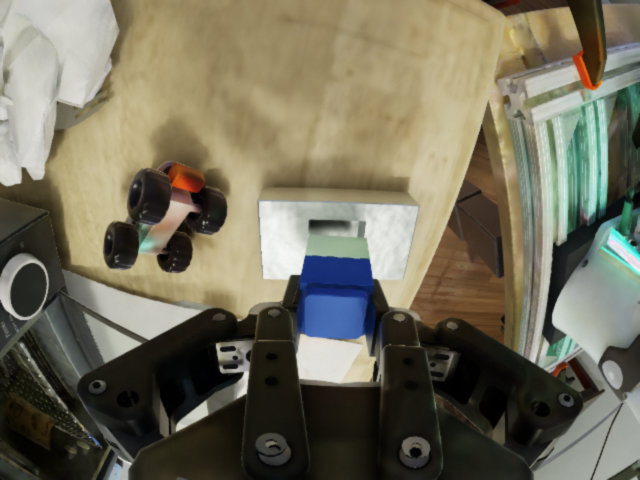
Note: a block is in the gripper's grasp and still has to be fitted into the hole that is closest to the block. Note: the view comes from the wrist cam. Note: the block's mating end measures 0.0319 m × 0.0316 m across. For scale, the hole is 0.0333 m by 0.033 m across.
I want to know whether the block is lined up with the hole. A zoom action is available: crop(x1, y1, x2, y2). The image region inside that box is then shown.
crop(240, 170, 430, 360)
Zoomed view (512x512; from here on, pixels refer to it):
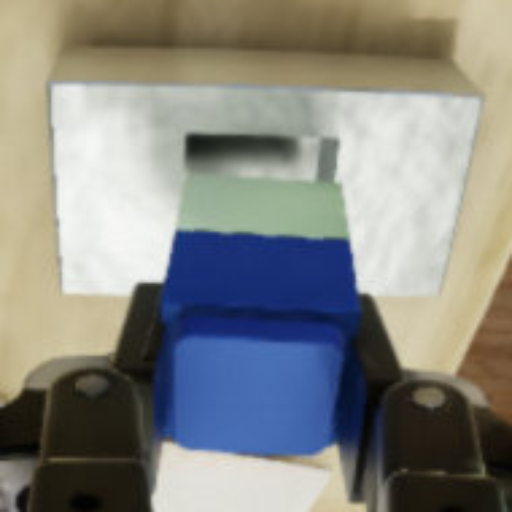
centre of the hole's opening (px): (258, 203)
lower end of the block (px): (259, 243)
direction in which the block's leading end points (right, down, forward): [0.05, -0.50, 0.87]
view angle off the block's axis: 33.8 deg
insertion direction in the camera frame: [-0.05, -0.49, 0.87]
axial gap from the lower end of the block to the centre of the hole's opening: 11 mm
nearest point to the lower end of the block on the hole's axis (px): (263, 231)
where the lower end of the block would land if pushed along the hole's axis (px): (254, 215)
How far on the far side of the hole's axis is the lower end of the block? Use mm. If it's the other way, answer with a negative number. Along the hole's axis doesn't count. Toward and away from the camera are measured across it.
3
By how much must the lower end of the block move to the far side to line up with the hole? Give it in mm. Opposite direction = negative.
-3
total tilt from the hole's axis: 5.7 deg
